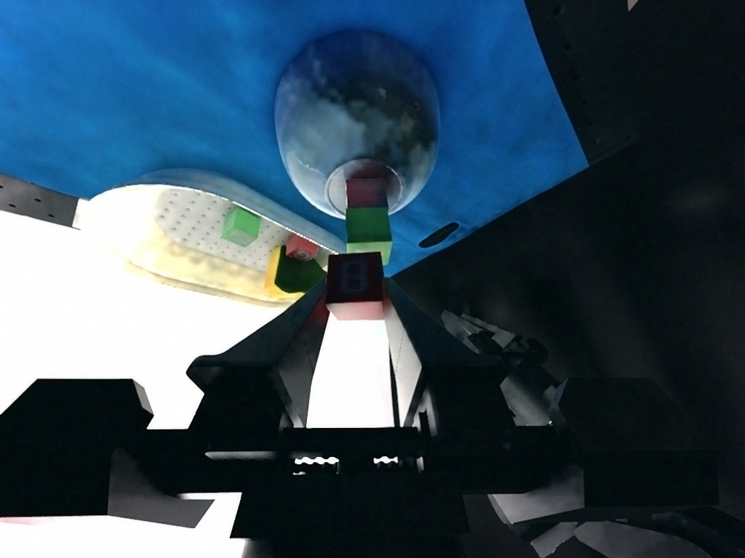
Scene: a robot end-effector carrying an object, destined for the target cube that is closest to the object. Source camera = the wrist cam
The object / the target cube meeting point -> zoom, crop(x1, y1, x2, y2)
crop(270, 170, 430, 330)
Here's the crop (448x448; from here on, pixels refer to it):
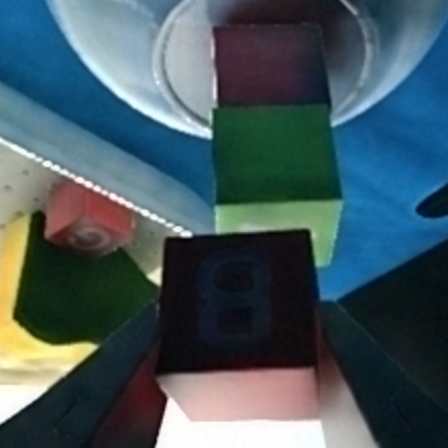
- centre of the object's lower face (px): [248, 268]
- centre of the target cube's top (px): [277, 239]
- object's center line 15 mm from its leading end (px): [246, 331]
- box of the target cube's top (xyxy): [214, 200, 344, 272]
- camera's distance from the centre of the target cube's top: 17.1 cm
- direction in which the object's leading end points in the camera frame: [0.00, -0.89, 0.46]
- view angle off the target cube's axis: 58 degrees

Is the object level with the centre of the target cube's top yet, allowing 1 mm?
no
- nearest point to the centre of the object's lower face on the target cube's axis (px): [282, 297]

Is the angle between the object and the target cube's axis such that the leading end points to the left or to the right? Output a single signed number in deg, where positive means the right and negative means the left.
5

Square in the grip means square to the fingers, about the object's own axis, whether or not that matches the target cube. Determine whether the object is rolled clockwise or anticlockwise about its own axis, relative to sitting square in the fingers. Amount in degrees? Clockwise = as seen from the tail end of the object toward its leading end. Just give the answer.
8 degrees anticlockwise

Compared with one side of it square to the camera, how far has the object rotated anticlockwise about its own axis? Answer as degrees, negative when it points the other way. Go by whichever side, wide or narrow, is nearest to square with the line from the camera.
10

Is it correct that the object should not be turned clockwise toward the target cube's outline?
No

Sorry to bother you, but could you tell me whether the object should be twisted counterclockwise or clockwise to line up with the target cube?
Clockwise

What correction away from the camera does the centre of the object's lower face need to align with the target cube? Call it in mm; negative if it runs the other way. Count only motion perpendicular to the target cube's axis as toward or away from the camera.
15

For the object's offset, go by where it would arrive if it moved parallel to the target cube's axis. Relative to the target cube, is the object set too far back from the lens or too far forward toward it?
Too far forward toward the lens, 15 mm.
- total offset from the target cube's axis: 16 mm
